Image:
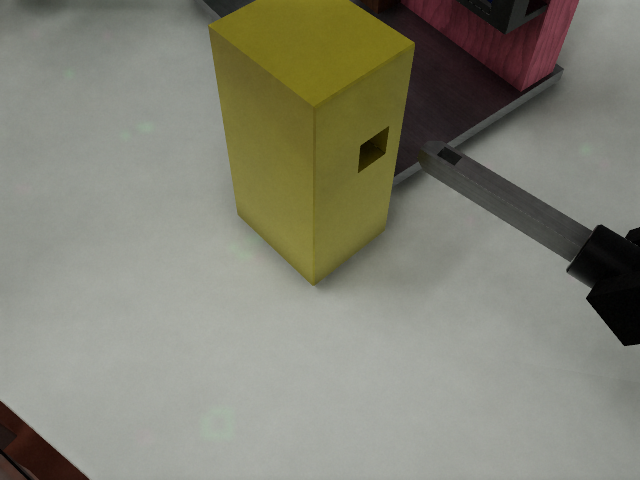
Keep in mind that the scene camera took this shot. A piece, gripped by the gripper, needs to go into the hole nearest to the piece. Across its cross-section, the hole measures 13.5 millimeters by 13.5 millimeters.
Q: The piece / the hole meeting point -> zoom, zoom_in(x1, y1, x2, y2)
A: zoom_in(320, 20, 540, 240)
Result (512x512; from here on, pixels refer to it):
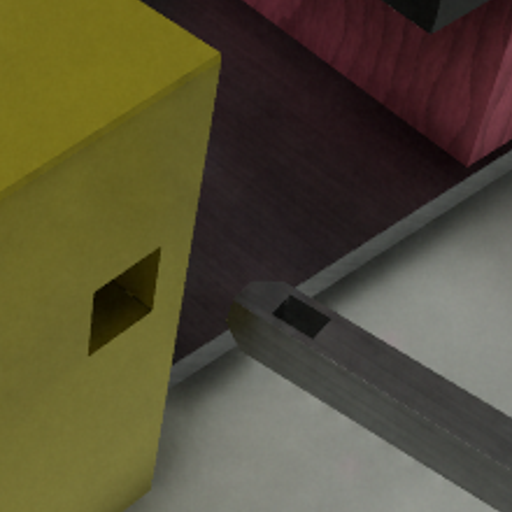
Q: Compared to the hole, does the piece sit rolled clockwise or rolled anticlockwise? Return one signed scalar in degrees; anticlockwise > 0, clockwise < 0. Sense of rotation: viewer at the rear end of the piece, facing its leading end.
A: -1.8
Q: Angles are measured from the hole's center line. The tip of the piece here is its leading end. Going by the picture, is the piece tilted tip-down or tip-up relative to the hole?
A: tip-down
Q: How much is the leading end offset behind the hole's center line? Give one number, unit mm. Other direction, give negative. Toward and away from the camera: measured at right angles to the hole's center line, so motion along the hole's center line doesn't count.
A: 2.4
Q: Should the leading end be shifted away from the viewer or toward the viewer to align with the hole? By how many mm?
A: Toward, 2.4 mm
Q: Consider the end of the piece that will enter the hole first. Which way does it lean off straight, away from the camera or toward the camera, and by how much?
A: Toward the camera, 7.8°
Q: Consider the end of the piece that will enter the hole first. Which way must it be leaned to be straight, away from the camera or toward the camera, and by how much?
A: Away from the camera, 7.8°
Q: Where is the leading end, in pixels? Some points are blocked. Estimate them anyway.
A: (238,301)
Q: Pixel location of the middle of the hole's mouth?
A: (124,302)
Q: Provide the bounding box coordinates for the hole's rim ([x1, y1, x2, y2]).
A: [87, 245, 161, 357]
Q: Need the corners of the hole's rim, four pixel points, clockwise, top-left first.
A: (93,292), (161,245), (152,311), (87,357)
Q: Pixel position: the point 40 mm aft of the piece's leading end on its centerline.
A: (491,456)
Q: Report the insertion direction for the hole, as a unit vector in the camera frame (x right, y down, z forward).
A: [-0.68, -0.61, 0.41]
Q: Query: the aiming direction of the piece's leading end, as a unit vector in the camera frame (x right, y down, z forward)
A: [-0.78, -0.55, 0.30]
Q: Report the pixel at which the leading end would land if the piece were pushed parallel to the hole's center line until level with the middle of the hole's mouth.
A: (170,252)
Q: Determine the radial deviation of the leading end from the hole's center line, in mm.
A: 9.8 mm
